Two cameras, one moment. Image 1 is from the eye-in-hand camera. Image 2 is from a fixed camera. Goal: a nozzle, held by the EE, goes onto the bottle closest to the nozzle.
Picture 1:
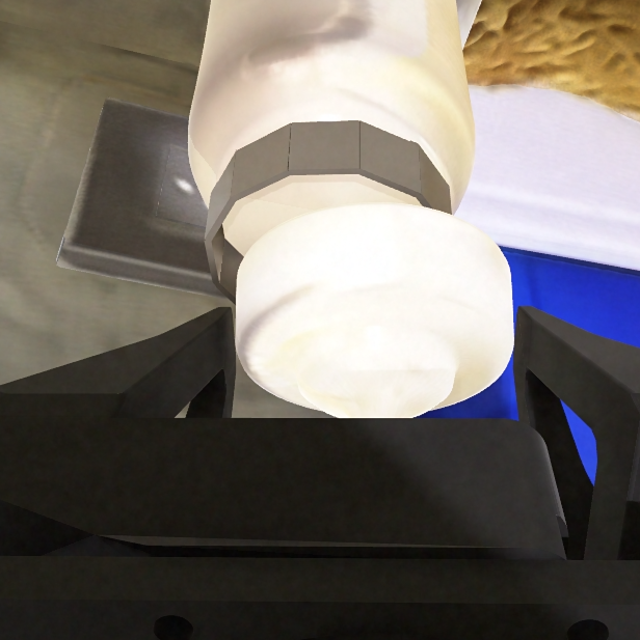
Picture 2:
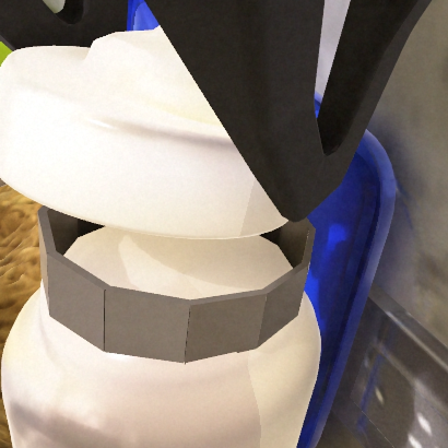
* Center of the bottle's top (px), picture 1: [329, 261]
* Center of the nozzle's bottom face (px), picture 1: [373, 282]
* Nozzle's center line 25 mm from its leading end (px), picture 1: [375, 399]
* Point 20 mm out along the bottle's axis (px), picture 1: [327, 339]
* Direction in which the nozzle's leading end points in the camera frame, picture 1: [0.01, -0.88, 0.48]
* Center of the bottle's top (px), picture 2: [190, 220]
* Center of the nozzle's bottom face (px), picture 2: [160, 176]
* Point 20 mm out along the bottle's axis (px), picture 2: [199, 127]
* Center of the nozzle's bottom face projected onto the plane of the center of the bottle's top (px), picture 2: [158, 200]
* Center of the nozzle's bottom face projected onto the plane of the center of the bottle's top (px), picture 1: [373, 262]
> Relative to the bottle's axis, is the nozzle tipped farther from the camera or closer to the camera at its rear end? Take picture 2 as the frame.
Farther
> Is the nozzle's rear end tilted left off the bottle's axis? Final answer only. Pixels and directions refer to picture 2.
No
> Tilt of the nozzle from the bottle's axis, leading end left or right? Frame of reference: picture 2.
Left
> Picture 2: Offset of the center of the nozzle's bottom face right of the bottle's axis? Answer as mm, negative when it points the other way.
-6.1
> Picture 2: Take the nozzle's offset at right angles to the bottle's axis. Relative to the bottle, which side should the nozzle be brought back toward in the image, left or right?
Right
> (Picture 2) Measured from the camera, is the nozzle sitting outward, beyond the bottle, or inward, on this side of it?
Outward
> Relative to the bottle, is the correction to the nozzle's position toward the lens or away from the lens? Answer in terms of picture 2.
Toward the lens
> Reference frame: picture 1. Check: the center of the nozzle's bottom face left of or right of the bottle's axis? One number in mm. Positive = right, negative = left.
8.8
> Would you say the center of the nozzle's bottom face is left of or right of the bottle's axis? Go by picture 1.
Right
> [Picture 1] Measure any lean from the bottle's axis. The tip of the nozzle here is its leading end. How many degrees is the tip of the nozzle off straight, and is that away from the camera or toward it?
11°, toward the camera
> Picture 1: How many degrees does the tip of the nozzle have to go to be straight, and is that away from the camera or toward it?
11°, away from the camera
